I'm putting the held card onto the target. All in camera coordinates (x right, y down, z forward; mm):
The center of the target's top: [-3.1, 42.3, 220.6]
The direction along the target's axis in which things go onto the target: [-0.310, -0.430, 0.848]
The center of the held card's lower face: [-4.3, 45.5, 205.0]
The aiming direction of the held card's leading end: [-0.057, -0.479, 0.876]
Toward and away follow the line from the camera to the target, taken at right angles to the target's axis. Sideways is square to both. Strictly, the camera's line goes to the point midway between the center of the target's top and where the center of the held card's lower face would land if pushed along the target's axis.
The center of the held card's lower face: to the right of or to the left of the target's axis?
left
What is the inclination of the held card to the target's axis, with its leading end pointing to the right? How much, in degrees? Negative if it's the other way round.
14
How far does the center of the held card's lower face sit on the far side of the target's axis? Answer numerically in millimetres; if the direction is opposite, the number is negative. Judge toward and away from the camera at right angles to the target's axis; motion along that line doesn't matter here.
-5.9
